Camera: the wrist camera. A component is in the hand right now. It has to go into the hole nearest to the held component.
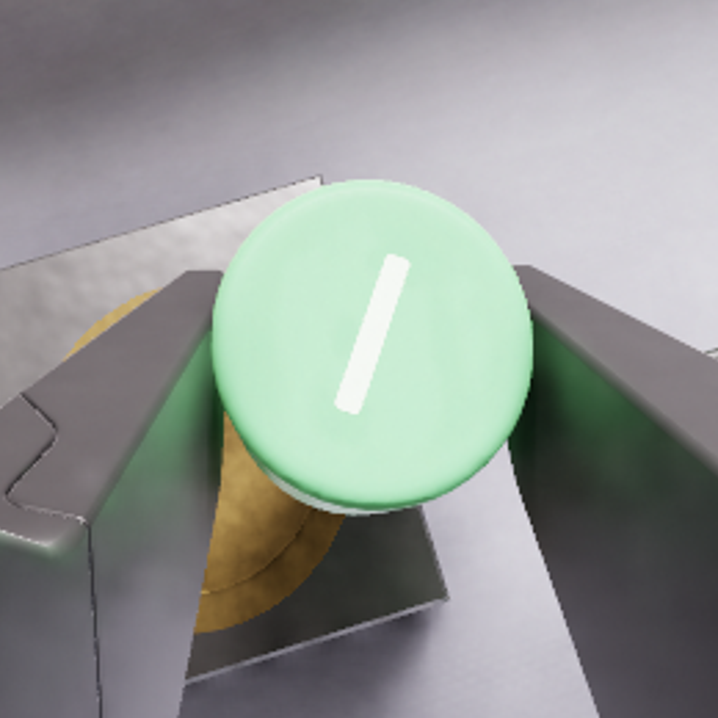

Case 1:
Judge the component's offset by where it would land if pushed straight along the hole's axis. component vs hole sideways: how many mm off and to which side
20.7 mm, right
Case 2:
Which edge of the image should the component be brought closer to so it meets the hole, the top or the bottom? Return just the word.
bottom
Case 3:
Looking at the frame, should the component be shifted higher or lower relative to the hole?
Lower
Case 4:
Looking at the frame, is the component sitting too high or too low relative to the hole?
Too high
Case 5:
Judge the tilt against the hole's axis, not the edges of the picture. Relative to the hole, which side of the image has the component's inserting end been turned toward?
Left
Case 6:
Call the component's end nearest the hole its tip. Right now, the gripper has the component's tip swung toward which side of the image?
Left
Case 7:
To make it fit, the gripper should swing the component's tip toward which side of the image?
Right
